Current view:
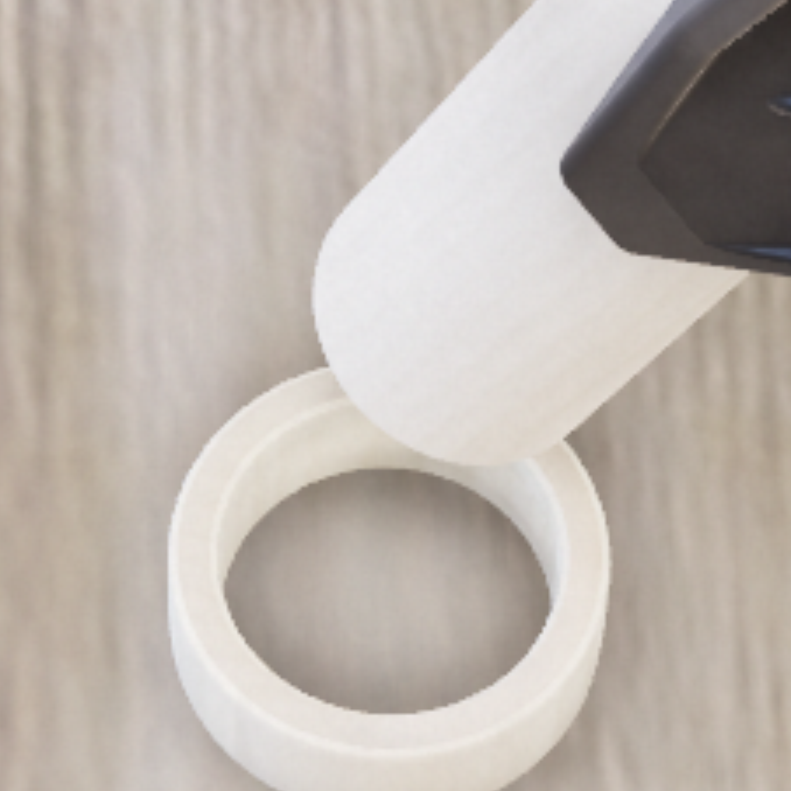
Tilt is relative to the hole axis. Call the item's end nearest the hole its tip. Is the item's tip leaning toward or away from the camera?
It's leaning away from the camera.

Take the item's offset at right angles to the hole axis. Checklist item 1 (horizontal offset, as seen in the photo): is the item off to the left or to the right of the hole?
Right

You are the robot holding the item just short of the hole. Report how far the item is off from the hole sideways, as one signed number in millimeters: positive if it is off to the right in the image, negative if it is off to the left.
+5 mm

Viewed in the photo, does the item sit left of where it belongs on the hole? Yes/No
No

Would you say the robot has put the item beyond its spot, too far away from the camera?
Yes

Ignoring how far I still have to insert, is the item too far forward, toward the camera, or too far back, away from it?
It's too far back.

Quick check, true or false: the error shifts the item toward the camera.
False

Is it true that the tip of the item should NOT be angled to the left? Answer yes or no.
yes

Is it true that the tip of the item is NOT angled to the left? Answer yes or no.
no

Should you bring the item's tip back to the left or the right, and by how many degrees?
The right, 20°
